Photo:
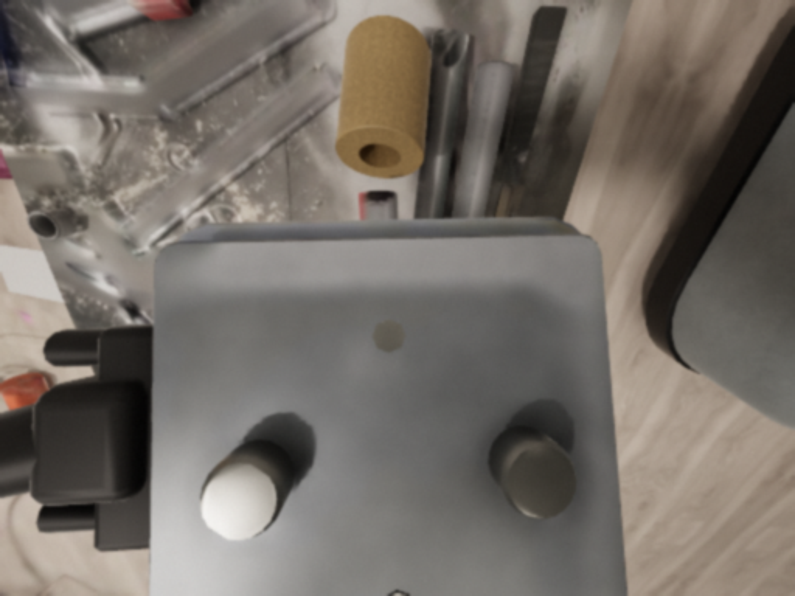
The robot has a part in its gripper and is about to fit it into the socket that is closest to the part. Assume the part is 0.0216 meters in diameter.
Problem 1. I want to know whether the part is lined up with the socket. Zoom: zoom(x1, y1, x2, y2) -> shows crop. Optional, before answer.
zoom(300, 110, 460, 270)
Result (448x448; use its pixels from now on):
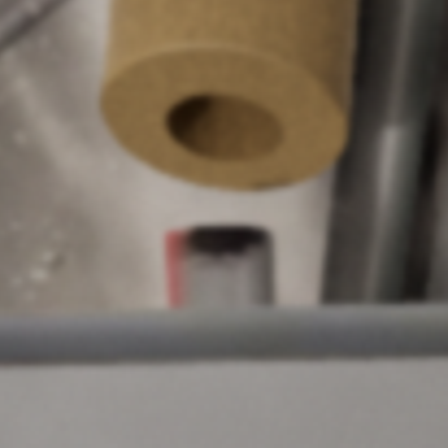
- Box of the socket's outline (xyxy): [166, 93, 283, 162]
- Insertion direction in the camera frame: [0.08, -0.99, 0.07]
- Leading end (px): [218, 235]
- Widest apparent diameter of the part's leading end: 110 px
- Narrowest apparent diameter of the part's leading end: 20 px
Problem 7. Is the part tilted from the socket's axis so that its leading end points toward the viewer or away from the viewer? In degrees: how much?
Toward, 14 deg
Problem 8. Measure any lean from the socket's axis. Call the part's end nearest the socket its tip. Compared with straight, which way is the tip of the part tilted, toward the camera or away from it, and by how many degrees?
Toward the camera, 14°
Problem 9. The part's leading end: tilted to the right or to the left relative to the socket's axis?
Left
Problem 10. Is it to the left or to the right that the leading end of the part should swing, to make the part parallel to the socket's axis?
Right
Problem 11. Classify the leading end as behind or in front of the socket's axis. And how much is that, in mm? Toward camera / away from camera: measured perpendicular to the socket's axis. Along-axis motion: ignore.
Behind, 1.7 mm
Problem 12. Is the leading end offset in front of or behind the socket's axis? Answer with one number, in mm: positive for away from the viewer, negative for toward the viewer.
+1.7
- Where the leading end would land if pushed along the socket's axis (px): [227, 135]
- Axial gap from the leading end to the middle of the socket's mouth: 20.6 mm
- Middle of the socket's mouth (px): [225, 130]
